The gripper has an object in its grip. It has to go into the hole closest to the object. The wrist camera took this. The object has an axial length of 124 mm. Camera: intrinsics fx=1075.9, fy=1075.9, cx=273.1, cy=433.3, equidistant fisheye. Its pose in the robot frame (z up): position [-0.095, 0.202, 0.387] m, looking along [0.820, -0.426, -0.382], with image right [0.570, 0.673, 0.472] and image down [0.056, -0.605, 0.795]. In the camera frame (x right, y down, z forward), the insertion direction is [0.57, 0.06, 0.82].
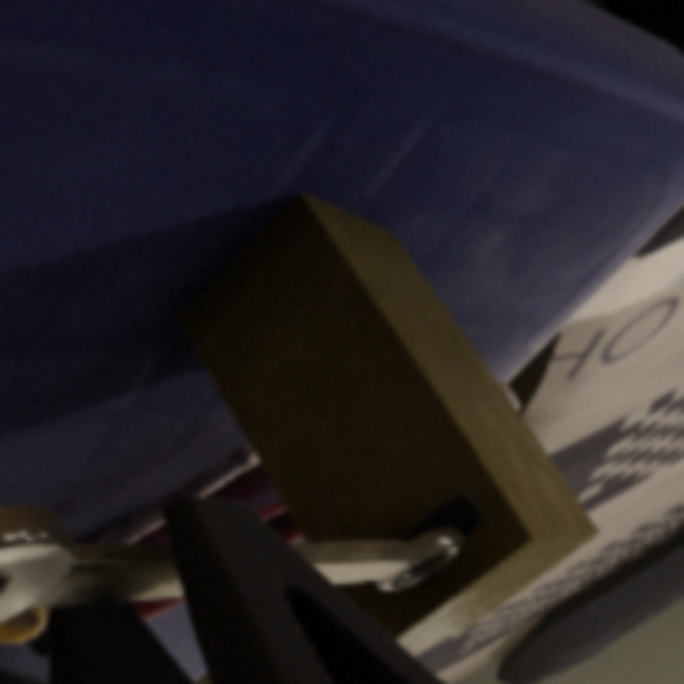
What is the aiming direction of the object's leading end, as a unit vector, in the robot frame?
[1.00, -0.02, 0.01]
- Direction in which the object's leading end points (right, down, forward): [0.56, 0.07, 0.83]
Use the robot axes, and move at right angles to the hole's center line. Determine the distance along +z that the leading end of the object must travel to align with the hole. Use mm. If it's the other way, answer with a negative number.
-4
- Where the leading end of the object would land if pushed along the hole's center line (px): (441, 557)
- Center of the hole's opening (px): (431, 536)
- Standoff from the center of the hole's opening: 1 mm
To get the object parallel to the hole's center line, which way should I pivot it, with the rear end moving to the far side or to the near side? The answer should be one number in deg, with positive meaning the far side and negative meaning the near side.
1
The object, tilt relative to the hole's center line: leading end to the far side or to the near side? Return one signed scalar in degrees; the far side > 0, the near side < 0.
1
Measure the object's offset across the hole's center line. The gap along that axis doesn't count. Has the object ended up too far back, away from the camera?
No
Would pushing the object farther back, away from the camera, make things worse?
No
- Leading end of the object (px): (439, 558)
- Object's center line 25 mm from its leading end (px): (377, 562)
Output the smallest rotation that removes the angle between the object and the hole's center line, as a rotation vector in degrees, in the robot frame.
[0, 0, 1]
